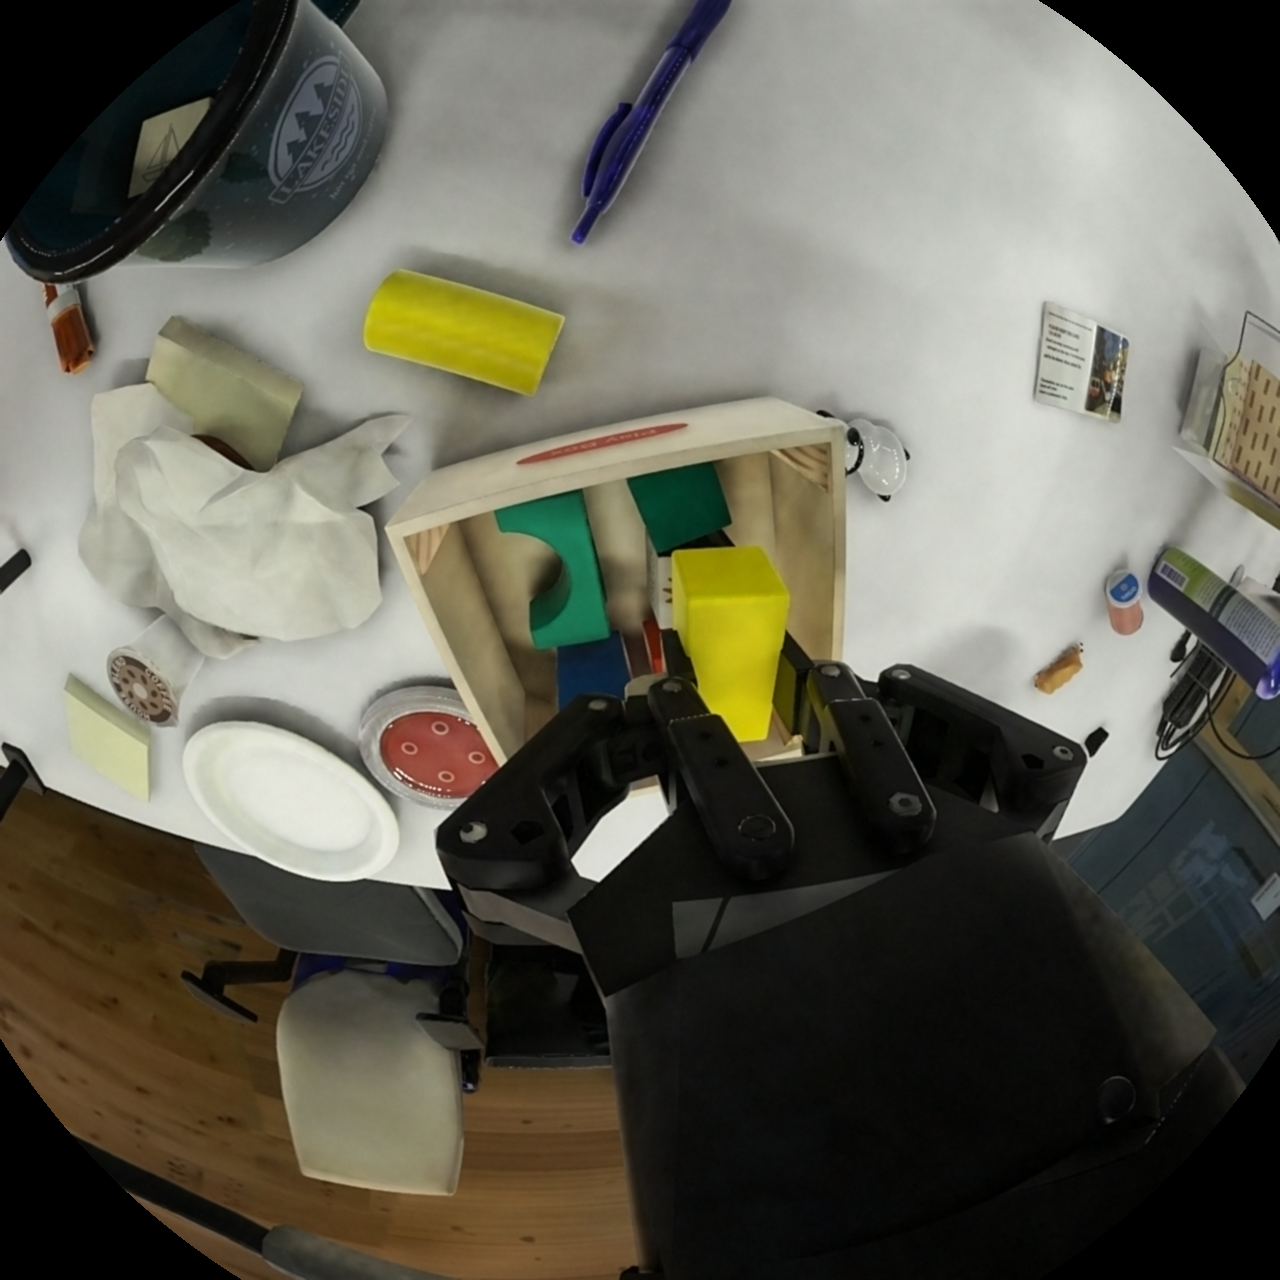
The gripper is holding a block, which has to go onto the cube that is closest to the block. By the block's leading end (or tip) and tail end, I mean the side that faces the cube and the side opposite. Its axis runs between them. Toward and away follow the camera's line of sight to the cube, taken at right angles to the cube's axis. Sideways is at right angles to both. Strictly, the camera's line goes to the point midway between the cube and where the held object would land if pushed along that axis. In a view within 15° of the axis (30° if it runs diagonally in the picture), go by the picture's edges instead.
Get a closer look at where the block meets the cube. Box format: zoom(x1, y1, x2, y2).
zoom(610, 550, 830, 770)
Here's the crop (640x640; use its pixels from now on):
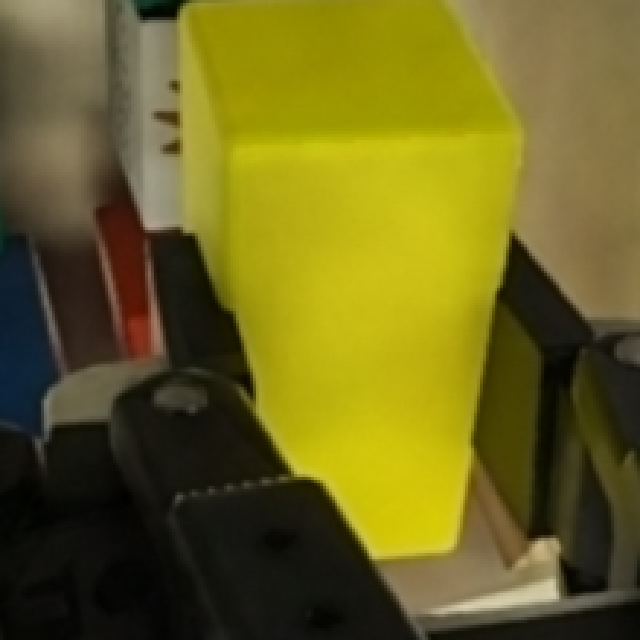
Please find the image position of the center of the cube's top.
(260, 121)
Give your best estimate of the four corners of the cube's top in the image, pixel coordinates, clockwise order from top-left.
(138, 19), (385, 2), (368, 213), (140, 234)
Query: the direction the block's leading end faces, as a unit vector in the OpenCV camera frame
[-0.06, -0.62, 0.78]
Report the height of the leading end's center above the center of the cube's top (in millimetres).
16.8 mm
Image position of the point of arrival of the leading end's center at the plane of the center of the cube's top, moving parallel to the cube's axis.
(271, 144)
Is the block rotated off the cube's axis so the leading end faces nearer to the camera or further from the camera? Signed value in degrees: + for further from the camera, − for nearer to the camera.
-2
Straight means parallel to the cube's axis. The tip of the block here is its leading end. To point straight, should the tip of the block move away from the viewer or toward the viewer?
away
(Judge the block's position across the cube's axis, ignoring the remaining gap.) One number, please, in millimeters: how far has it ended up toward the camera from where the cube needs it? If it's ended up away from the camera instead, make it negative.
-3.9 mm
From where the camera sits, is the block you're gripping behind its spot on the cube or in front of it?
Behind
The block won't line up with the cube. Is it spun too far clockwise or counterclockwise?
It's spun 2° too far counterclockwise.
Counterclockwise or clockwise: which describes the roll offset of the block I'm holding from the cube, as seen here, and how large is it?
Counterclockwise, 2°.
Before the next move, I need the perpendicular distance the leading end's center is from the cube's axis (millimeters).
3.9 mm
